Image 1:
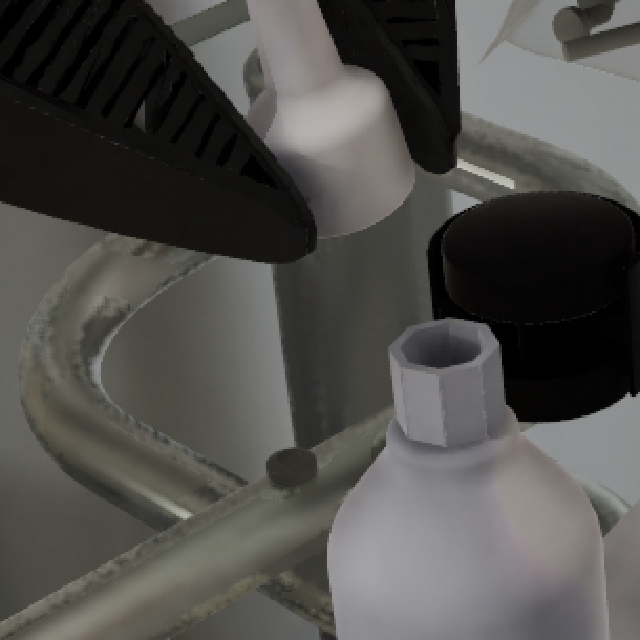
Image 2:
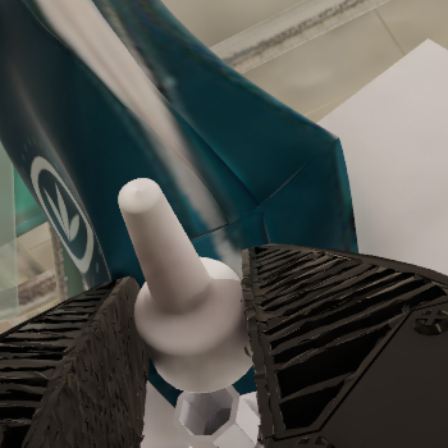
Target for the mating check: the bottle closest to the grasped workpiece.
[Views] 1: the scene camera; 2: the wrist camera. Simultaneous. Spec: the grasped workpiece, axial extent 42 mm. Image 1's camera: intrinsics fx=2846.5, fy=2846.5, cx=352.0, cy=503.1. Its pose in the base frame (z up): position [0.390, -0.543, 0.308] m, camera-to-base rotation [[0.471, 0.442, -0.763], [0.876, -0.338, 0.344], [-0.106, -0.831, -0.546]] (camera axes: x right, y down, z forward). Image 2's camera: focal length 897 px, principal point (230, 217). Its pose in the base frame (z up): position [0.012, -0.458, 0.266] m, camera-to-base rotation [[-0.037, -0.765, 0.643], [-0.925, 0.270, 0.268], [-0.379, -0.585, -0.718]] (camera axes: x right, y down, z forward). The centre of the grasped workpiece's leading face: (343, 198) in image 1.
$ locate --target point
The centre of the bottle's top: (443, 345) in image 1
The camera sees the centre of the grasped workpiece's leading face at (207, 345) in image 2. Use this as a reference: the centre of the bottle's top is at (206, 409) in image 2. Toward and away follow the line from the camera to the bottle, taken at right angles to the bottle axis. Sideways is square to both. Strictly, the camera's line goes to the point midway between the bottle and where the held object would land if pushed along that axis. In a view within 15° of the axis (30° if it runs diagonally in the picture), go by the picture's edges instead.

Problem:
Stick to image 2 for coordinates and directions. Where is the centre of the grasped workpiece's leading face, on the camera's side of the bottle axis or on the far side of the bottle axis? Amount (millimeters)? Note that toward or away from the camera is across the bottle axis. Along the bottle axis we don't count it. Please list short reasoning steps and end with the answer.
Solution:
Image 2: leading end at (207, 345), bottle at (206, 409)
Image 1: leading end at (343, 198), bottle at (443, 345)
Let g be the gap along the axis, d the offset away from image 2's camera, and s the offset to the right in image 2
s ≈ 7.9 mm
In image 2 it looks 7.8 mm out along the axis: 0.58 g + 0.81 d - 0.03 s = 7.8
In image 1 it looks 19.9 mm out along the axis: 0.86 g - 0.24 d - 0.44 s = 19.9
Solving: g = 25.0 mm, d = -8.0 mm
So: camera's side, 8.0 mm
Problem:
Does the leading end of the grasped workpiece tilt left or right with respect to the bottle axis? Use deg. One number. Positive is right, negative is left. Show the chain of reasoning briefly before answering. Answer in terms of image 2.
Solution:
Leading end at (207, 345)
30 mm back along its center line: (161, 243)
If it were straight, that would be at (128, 248)
The difference has a component of 27.6 px right
At about 6.72 px/mm, that's 27.6 / 6.72 = 4.1 mm
Its upper end leans asin(4.1 / 30) = 8° that way, so its leading end points left
So: -8
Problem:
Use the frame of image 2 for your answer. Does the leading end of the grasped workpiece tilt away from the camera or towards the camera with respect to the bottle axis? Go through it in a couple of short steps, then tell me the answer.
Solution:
Leading end at (207, 345)
30 mm back along its center line: (161, 243)
If it were straight, that would be at (128, 248)
The difference has a component of 15.3 px towards the camera
At about 4.68 px/mm, that's 15.3 / 4.68 = 3.3 mm
Its upper end leans asin(3.3 / 30) = 6° that way, so its leading end points away from the camera
So: away
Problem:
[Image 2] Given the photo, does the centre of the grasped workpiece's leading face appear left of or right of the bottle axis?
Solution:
right
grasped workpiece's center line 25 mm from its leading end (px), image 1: (289, 28)
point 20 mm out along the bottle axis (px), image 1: (430, 211)
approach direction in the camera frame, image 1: [0.11, 0.83, 0.55]
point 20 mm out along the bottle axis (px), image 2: (162, 362)
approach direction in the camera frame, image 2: [0.38, 0.58, 0.72]
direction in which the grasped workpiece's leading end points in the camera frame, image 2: [0.21, 0.61, 0.76]
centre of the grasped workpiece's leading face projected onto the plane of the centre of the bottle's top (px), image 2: (258, 407)
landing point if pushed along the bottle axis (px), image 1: (363, 365)
